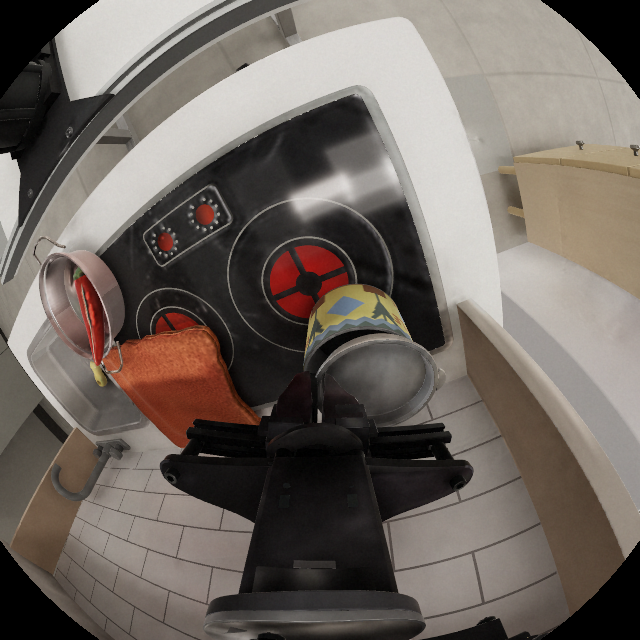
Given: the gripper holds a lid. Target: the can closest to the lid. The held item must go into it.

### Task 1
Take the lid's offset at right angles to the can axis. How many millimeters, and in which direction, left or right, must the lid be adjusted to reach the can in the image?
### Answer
6.1 mm, left
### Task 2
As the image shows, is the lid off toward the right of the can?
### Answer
Yes
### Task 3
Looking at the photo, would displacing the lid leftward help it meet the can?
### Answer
Yes
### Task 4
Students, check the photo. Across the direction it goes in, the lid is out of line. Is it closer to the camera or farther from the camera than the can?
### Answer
Farther
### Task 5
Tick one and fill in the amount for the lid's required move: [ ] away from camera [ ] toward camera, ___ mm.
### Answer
Toward camera, 2.3 mm
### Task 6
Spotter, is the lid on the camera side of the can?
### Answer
No
